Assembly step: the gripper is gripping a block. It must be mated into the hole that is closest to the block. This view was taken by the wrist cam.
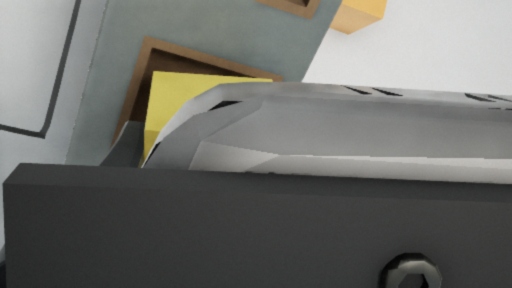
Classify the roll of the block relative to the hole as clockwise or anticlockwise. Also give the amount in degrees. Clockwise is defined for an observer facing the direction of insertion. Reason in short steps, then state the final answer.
Across its leading end, its midline runs from [151, 124] to [265, 130]
Matched to the hole, that would run from [153, 111] to [261, 142]
So it's rolled about 14° anticlockwise
Answer: Anticlockwise, 14 deg
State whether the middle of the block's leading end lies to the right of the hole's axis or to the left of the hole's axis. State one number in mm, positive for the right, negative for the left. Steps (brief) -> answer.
Leading end at [209, 127], hole at [194, 114]
Gap along the axis ≈ 13.2 mm
Pushed straight in, it lands at [208, 106]
Its miss has a component of 14.3 px to the right
Scale that way ≈ 2.71 px/mm
Offset = 14.3 / 2.71 = 5.3 mm
Answer: +5.3
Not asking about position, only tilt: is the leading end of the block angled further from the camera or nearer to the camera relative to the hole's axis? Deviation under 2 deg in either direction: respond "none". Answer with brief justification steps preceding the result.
If it were straight, the block would be seen about 36° from end-on
It's seen about 29° from end-on
Its tail end leans 36 - 29 = 7° nearer to the camera, so its leading end points further from the camera
Answer: Further
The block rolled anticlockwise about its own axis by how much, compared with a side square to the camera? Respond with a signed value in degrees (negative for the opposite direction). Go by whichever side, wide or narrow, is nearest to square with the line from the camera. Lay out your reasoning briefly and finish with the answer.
Across its leading end, its midline runs from [151, 124] to [265, 130]
Square to the camera, that would run from [151, 129] to [265, 125]
So it's rolled about 6° clockwise
Answer: -6
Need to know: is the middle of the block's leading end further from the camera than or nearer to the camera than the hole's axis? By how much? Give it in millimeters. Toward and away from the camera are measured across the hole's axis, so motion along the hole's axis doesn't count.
Nearer, 3.7 mm
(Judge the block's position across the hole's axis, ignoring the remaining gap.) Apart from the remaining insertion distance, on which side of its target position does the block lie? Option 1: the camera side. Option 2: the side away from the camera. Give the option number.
1
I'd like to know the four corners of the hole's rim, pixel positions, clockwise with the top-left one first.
[152, 47], [271, 82], [229, 172], [120, 146]
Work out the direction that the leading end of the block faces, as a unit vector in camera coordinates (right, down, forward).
[-0.09, -0.51, 0.86]
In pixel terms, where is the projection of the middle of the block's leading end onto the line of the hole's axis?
[194, 136]
